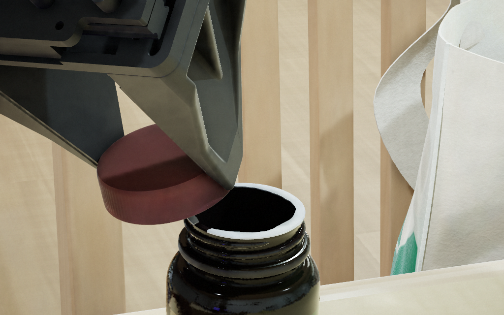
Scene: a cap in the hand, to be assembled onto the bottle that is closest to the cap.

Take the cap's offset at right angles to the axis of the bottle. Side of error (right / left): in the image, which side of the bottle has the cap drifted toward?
Left

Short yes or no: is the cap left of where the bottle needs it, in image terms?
Yes

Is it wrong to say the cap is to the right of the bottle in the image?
Yes

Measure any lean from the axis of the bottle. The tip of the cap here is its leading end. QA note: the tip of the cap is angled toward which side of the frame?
Right

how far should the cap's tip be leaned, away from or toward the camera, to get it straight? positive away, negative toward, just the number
-5°

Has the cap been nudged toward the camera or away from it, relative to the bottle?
Away from it

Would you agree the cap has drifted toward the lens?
No

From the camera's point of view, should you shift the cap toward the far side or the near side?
The near side
